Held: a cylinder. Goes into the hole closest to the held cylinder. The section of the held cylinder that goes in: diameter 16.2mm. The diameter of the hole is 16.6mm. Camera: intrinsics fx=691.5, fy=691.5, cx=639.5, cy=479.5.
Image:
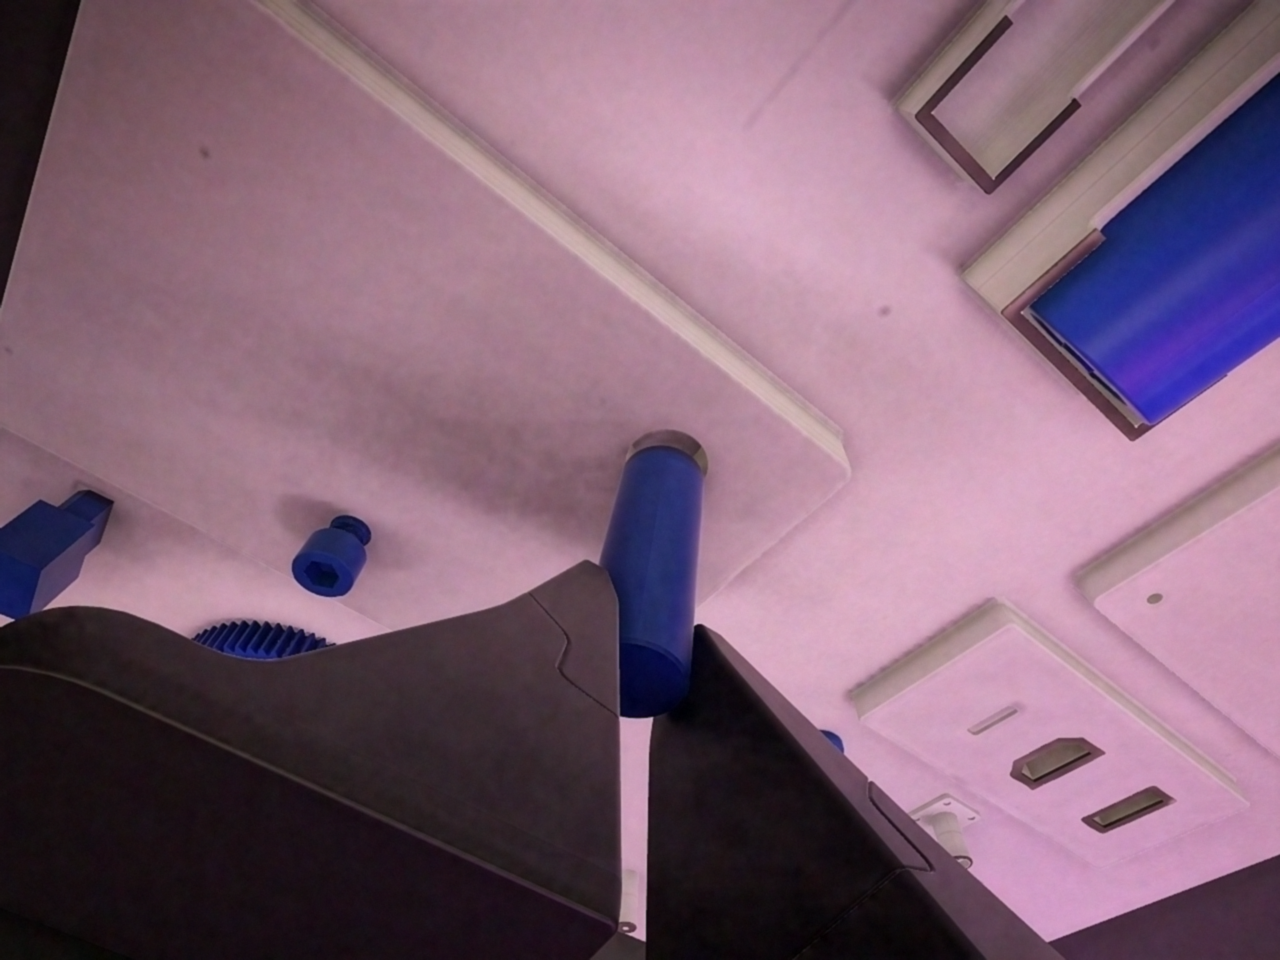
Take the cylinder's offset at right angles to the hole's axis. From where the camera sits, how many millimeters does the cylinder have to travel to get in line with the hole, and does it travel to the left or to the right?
1 mm, to the right

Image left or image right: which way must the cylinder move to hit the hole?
Image right

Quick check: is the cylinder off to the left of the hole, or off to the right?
It's off to the left.

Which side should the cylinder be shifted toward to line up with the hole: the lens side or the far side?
the far side

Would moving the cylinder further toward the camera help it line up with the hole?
No

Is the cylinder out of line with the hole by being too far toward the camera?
Yes

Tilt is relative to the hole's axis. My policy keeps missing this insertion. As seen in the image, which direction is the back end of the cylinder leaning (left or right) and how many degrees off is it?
Left, 4.1 degrees
